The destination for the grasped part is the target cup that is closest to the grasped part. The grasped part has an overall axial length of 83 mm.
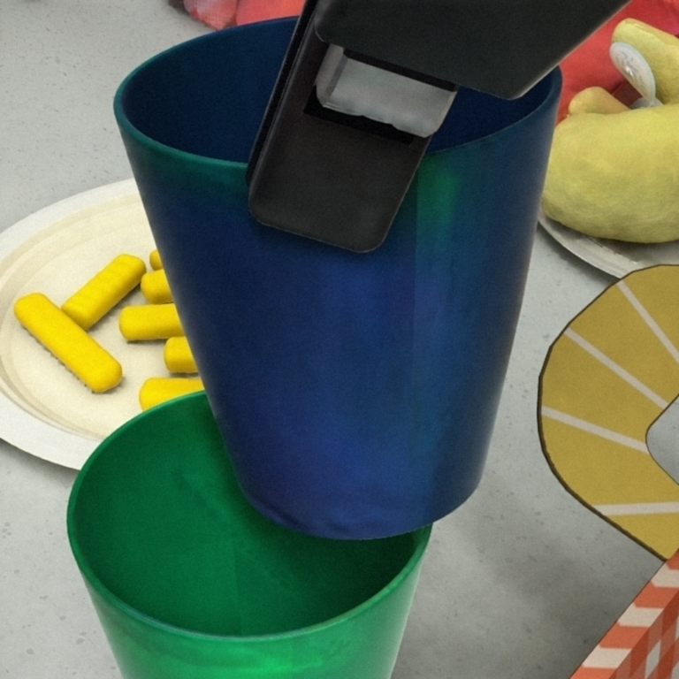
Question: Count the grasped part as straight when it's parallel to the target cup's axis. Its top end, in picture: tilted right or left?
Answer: left
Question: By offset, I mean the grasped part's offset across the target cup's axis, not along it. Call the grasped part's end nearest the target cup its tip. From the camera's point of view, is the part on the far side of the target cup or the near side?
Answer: The near side
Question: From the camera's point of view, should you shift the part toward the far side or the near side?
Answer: The far side
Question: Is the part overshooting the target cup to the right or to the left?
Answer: right
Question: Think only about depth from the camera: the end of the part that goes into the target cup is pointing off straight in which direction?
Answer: Toward the camera
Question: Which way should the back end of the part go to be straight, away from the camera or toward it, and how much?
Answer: Toward the camera, 7 degrees.
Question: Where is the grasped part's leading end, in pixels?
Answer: [360, 462]
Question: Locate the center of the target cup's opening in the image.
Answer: [251, 497]
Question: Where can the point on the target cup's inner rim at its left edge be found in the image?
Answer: [73, 501]
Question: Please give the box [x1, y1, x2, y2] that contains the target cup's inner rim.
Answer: [74, 386, 427, 634]
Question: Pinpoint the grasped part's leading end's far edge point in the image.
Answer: [356, 395]
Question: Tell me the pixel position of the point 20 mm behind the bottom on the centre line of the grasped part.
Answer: [355, 380]
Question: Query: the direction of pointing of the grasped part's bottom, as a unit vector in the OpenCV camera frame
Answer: [0.06, 0.86, 0.51]
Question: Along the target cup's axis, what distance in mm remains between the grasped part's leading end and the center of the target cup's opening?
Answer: 14.1 mm
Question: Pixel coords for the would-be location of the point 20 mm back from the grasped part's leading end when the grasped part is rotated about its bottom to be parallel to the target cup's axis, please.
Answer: [361, 387]
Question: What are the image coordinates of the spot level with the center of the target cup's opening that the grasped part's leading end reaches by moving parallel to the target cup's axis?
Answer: [360, 512]
